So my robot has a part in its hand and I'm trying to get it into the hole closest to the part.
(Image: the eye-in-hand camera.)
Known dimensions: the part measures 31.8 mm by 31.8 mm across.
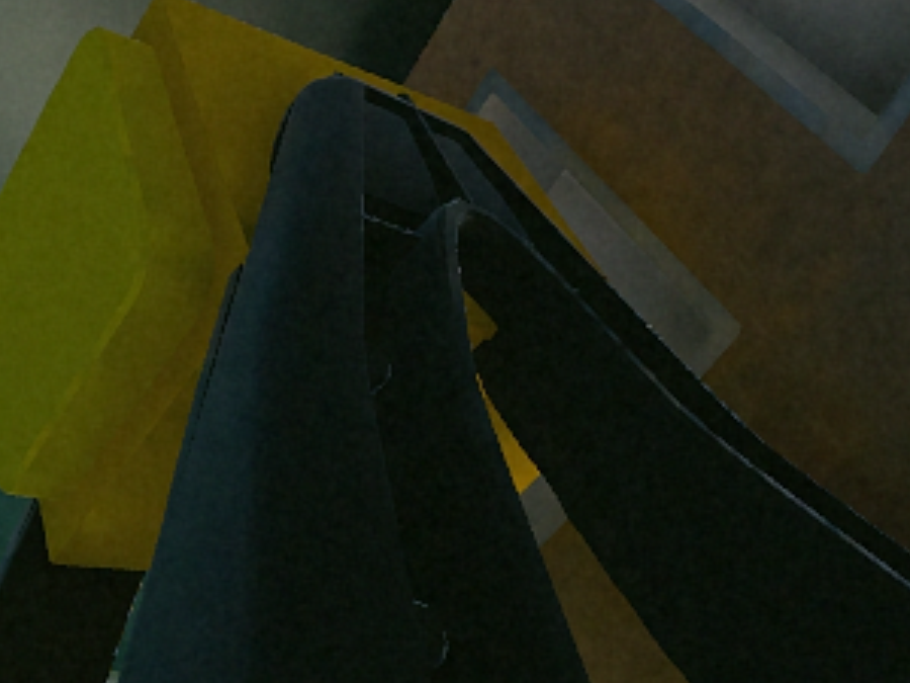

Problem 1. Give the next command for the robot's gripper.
Tilt the part's rear end 10 degrees toward the bottom of the picture, pivoting on its leading end. Move the part 5 mm away from the viewer. Then slide it straight in.
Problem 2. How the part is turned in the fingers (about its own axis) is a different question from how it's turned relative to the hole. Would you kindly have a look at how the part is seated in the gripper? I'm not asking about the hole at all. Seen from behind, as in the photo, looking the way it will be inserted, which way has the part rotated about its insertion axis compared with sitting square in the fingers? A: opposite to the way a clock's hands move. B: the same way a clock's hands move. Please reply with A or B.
A
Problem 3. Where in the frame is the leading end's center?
(467, 343)
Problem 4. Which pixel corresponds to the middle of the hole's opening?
(498, 328)
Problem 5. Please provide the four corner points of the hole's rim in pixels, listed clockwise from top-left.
(492, 91), (715, 328), (500, 559), (341, 322)
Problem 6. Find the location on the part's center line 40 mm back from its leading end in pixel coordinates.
(77, 265)
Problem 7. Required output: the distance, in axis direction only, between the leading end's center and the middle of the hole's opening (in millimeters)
10 mm
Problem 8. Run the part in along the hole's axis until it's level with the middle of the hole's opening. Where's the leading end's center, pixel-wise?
(535, 335)
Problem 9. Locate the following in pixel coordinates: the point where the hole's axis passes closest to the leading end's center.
(429, 334)
